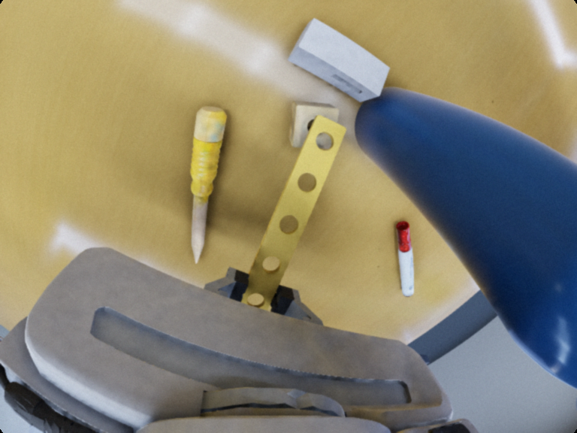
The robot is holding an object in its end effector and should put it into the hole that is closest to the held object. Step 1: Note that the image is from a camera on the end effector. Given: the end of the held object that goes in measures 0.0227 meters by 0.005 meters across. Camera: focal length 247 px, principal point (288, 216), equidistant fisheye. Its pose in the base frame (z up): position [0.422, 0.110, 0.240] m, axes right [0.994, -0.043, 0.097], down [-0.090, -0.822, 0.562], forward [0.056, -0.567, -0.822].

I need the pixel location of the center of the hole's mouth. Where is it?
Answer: (347, 84)
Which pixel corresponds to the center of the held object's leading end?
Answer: (332, 121)
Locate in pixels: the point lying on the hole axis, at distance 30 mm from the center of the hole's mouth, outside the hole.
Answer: (331, 120)
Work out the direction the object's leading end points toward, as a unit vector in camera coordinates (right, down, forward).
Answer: [0.40, -0.91, -0.09]
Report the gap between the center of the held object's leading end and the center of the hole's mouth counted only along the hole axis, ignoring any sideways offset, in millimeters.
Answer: 28.1
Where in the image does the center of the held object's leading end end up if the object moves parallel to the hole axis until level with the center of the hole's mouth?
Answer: (346, 87)
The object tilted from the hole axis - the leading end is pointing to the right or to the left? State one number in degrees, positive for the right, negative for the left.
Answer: 1
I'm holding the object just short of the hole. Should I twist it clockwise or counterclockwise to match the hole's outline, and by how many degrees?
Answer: Clockwise, 7 degrees.
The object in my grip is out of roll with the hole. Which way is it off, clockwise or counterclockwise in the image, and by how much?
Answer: Counterclockwise, by 7°.
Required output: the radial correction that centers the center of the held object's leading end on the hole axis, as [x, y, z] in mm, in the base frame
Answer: [-1.1, 3.2, 5.3]
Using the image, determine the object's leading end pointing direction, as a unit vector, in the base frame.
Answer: [0.48, 0.79, -0.40]
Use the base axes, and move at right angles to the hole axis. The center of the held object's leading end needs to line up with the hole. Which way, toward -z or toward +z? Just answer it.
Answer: +z
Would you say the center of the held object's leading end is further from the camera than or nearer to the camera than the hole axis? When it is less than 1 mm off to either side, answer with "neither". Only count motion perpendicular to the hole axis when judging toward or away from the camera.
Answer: Further
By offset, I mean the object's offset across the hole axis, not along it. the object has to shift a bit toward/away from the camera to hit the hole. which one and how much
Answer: toward, 6.3 mm
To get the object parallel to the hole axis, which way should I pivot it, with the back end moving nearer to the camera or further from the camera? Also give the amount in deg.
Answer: 1° further
